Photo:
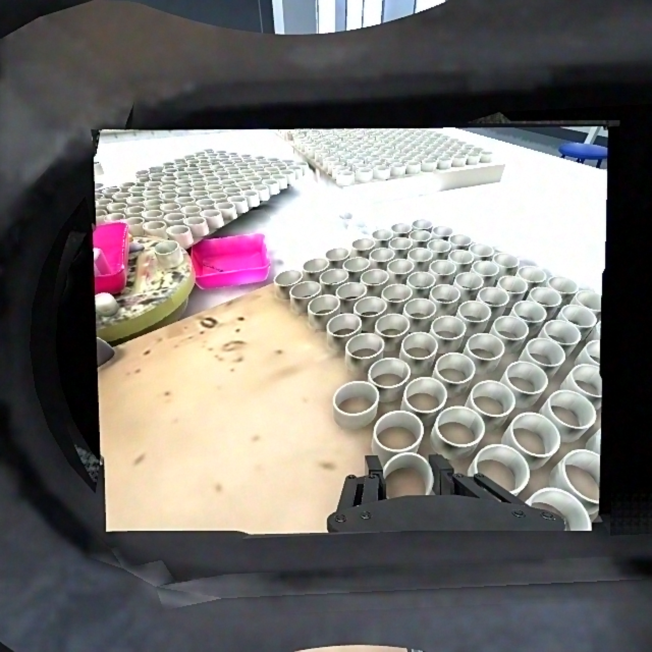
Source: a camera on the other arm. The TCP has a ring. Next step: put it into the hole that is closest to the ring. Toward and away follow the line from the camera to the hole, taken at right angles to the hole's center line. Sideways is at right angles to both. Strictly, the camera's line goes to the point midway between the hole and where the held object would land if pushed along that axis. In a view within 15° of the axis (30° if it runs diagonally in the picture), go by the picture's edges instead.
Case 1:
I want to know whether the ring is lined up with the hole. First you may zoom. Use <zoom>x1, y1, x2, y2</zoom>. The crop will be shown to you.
<zoom>70, 140, 180, 250</zoom>
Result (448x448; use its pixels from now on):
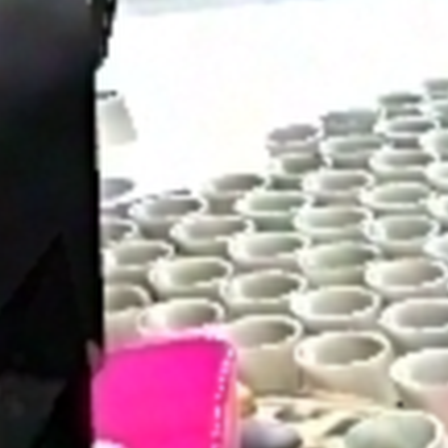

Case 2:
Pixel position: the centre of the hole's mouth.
(97, 189)

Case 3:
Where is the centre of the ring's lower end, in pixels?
(102, 141)

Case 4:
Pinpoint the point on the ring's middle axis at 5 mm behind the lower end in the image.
(97, 128)

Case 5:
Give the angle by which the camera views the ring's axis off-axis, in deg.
81 deg

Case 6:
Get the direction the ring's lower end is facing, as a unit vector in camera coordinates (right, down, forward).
[0.00, 0.81, 0.59]

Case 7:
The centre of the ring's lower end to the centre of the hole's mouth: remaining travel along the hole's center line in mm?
19.6 mm

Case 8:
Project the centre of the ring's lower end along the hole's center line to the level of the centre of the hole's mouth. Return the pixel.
(124, 187)

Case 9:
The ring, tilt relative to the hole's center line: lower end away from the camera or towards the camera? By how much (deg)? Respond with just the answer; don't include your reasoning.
Towards, 4 deg

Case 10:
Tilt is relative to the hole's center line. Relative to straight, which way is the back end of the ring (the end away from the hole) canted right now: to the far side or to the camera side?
Far side
